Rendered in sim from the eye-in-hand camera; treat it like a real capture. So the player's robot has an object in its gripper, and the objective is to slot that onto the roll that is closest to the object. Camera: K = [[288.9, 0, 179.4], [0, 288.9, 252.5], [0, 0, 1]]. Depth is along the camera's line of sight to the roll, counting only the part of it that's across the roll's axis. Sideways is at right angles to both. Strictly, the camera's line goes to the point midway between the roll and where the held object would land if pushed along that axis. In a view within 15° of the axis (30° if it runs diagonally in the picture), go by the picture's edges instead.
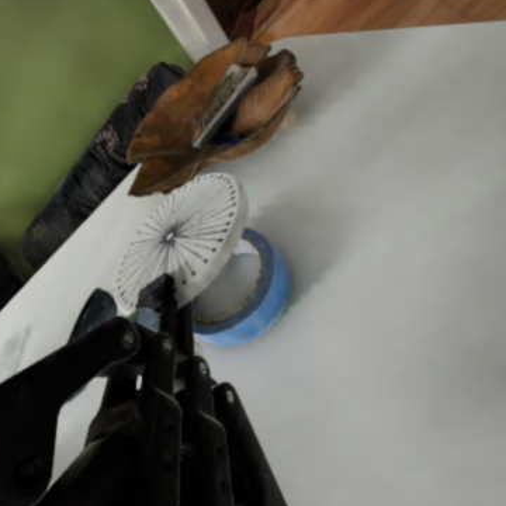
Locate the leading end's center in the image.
(177,244)
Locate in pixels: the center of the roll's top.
(217,276)
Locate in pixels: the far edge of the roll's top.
(188,253)
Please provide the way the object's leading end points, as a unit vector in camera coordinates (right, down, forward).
[0.67, 0.56, 0.49]
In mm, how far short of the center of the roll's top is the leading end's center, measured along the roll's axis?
60.6 mm
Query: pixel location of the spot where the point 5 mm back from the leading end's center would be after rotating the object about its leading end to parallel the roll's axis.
(172,240)
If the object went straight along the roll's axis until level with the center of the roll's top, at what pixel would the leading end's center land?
(229,286)
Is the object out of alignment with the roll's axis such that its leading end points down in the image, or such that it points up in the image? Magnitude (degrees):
Down, 1 degree
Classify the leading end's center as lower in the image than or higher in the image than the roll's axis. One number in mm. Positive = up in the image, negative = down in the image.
-0.2
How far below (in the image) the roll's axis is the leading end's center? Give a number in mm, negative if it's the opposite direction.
0.2
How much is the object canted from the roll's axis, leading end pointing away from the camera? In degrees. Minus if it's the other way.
-7
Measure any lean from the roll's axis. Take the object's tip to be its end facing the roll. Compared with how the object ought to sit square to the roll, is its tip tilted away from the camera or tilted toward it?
Toward it
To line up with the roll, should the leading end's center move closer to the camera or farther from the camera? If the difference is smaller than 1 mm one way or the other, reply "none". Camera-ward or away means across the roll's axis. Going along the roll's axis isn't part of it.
Farther
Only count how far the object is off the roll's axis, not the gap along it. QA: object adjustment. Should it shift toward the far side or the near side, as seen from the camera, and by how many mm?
Far side, 17.2 mm
